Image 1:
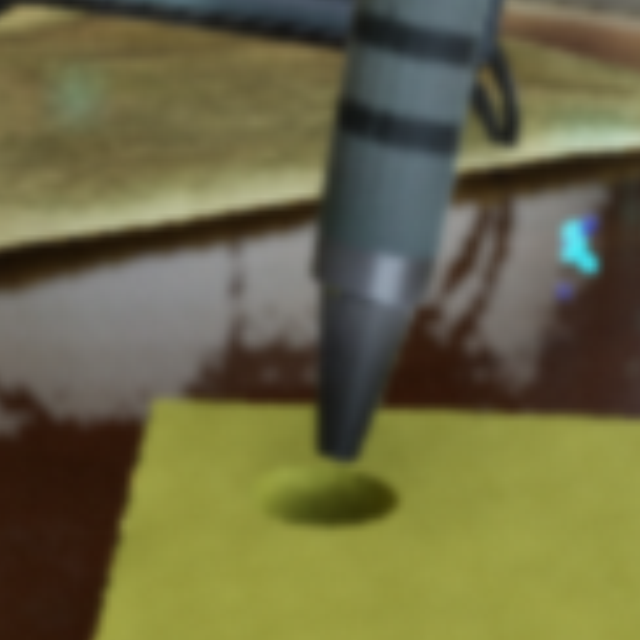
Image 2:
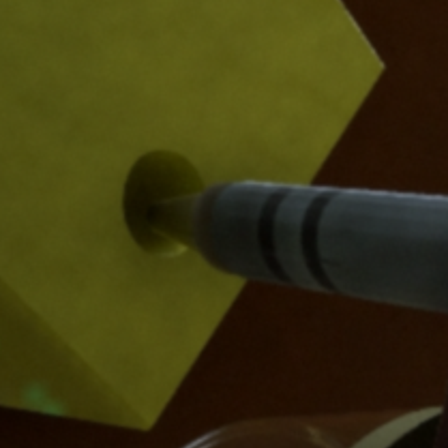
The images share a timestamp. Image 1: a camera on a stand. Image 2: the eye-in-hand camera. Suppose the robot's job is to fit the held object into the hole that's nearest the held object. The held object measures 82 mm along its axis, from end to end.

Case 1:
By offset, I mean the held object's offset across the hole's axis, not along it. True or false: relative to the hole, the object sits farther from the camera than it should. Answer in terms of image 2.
False

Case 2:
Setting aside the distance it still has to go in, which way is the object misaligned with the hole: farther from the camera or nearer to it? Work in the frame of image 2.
Nearer

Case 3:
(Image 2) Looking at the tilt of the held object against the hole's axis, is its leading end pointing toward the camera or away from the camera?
away

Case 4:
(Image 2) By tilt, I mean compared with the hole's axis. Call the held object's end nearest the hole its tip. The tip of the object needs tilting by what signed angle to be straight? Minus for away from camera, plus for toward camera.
+11°
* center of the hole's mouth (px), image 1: (322, 496)
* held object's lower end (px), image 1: (335, 461)
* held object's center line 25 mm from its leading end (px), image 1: (407, 86)
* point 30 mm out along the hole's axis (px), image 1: (342, 34)
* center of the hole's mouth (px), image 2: (166, 202)
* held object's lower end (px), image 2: (157, 216)
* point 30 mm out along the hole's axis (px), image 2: (430, 214)
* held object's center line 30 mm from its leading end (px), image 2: (368, 239)
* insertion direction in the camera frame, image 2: [-0.84, 0.00, 0.54]
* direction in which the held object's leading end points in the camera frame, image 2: [-0.71, -0.01, 0.70]
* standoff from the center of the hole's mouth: 1.5 mm
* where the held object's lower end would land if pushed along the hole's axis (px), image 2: (146, 216)
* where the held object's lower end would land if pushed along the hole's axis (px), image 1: (334, 481)

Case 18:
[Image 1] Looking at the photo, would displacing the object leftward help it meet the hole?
Yes
